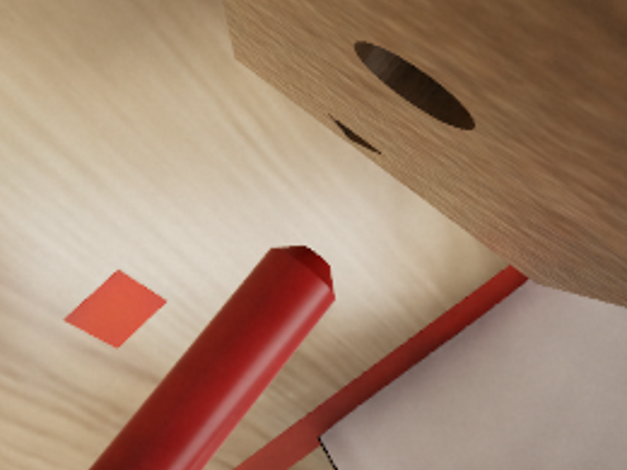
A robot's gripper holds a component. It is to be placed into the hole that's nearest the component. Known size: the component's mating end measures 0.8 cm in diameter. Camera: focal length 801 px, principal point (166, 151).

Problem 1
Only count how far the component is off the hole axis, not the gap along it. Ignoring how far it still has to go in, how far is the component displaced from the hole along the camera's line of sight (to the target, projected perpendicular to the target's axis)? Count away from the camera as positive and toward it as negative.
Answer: +6.0 mm

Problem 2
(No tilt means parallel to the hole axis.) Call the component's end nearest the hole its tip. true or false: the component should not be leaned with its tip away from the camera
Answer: true

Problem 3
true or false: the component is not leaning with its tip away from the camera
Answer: false

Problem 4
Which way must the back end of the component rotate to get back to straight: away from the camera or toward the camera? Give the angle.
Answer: Away from the camera, 14°

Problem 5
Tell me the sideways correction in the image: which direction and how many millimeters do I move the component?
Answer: Left, 2.7 mm

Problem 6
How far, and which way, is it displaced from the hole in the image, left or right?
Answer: 2.7 mm right

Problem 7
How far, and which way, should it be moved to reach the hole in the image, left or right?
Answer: 2.7 mm left
